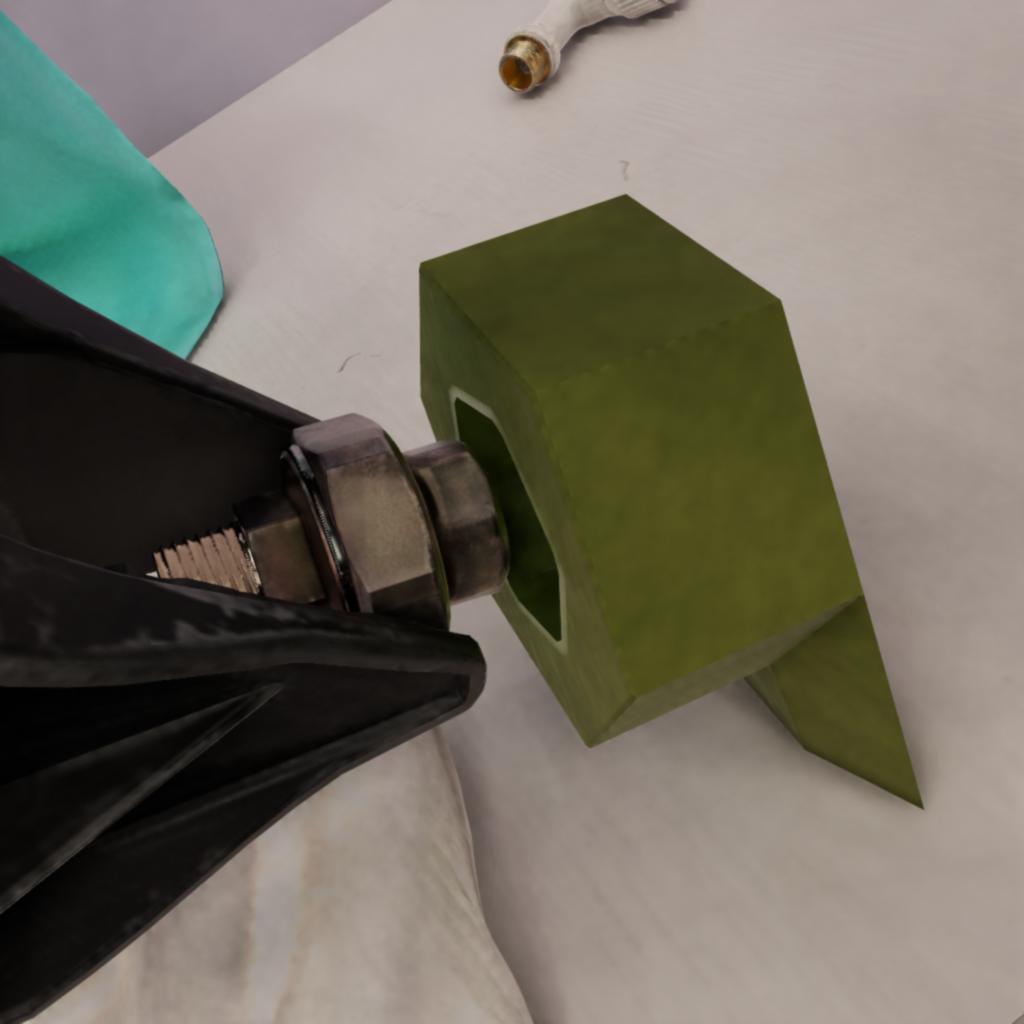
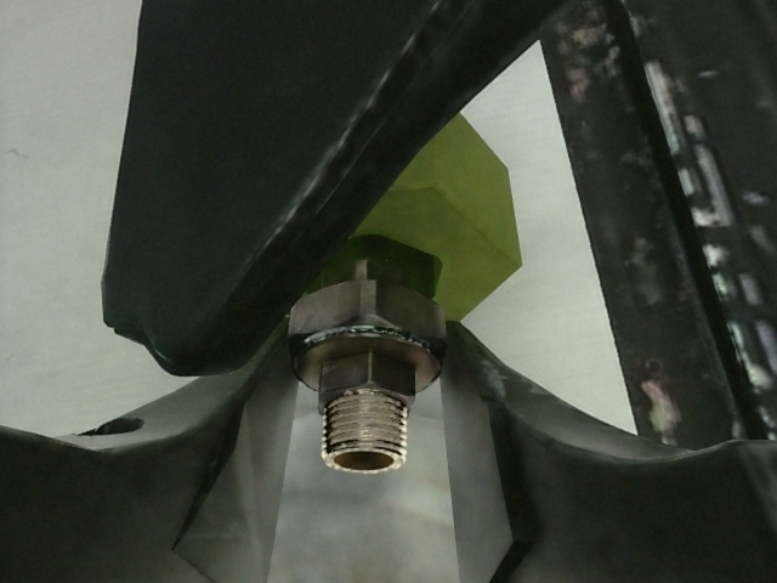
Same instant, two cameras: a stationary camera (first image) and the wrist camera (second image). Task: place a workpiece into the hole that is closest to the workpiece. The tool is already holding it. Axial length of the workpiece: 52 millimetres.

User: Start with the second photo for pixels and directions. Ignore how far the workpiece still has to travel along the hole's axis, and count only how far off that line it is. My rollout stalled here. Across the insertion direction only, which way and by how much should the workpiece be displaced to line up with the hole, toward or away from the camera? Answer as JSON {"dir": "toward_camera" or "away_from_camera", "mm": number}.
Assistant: {"dir": "away_from_camera", "mm": 4}
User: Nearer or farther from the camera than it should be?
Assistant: nearer
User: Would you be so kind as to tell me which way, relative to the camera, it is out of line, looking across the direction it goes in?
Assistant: Toward the camera
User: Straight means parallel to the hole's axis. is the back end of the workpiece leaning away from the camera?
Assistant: no
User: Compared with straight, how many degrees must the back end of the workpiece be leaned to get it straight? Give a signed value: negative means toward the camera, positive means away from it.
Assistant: +6°
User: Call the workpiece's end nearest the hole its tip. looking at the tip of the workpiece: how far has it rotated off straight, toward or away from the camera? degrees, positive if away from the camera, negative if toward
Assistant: +6°
